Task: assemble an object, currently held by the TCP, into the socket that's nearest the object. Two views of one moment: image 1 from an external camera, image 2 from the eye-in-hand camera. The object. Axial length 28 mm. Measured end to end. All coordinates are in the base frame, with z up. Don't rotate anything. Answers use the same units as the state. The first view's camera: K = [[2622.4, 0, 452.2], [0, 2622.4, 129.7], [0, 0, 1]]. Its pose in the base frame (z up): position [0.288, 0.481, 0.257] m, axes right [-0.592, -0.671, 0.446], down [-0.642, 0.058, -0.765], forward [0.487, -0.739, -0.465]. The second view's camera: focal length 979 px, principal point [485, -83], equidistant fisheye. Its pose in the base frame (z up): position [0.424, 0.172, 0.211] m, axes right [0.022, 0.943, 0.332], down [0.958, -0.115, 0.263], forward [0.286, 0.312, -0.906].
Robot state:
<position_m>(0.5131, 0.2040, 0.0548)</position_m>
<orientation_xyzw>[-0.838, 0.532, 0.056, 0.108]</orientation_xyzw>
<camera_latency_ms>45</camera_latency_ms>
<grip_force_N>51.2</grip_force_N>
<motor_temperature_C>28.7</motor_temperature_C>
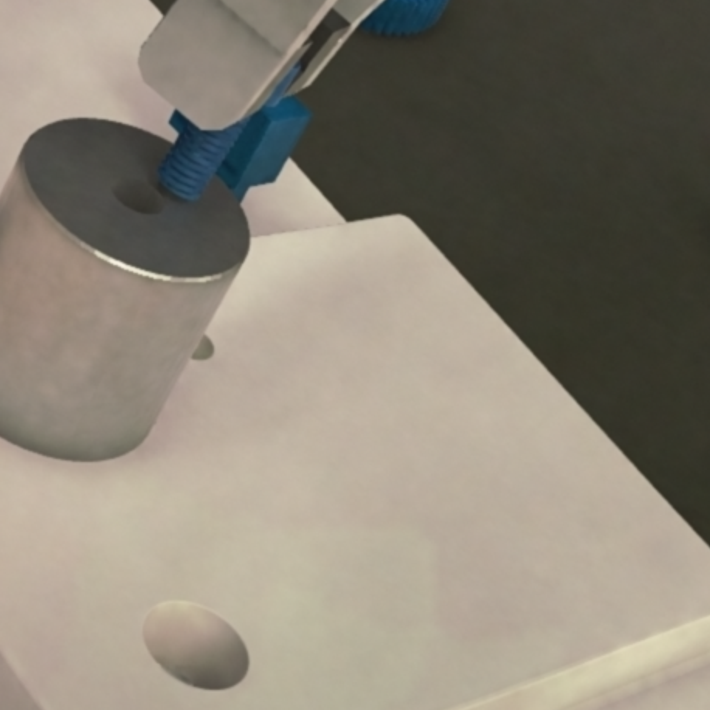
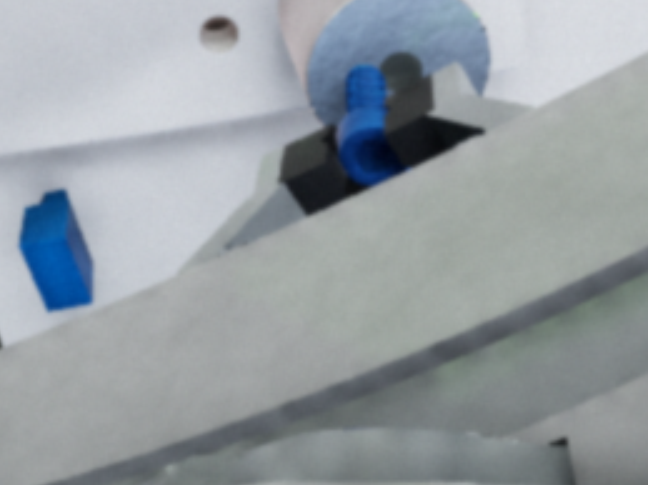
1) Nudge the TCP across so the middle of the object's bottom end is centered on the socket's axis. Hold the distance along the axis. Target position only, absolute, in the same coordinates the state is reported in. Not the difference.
(0.5128, 0.2116, 0.0548)
